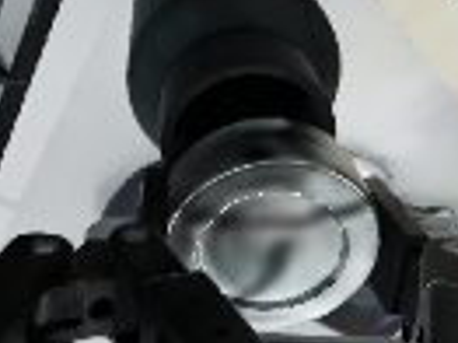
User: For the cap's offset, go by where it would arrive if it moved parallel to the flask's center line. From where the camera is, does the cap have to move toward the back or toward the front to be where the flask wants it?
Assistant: front

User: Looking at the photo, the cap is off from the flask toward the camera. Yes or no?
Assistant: No

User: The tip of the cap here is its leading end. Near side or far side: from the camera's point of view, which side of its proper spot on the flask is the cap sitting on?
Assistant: Far side

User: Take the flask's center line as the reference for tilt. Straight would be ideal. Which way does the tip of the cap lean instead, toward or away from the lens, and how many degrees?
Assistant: Away from the lens, 3°

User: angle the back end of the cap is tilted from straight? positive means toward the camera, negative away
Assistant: +3°

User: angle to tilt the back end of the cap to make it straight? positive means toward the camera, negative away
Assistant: -3°
